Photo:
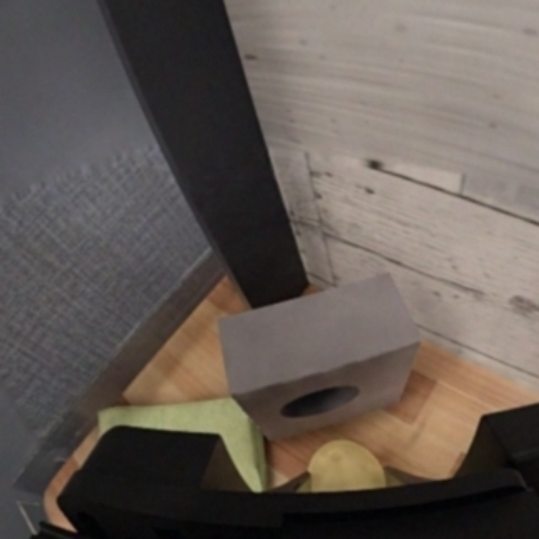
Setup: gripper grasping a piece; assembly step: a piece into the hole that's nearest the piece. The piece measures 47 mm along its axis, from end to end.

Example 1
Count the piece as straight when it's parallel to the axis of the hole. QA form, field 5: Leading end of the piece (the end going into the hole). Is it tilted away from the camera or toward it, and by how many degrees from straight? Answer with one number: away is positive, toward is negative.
-6°
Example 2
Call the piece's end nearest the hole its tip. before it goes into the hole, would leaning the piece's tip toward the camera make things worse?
yes
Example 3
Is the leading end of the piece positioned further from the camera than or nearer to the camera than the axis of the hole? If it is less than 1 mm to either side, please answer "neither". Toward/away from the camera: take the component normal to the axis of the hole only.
Further
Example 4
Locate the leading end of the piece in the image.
(331, 441)
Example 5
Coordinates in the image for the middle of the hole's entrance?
(320, 403)
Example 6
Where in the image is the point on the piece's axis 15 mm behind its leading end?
(342, 473)
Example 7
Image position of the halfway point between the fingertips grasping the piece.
(345, 476)
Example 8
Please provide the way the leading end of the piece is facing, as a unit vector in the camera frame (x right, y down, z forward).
[-0.29, -0.77, 0.57]
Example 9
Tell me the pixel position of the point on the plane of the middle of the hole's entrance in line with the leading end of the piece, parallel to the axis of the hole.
(320, 405)
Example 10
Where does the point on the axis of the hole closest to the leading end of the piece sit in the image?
(332, 440)
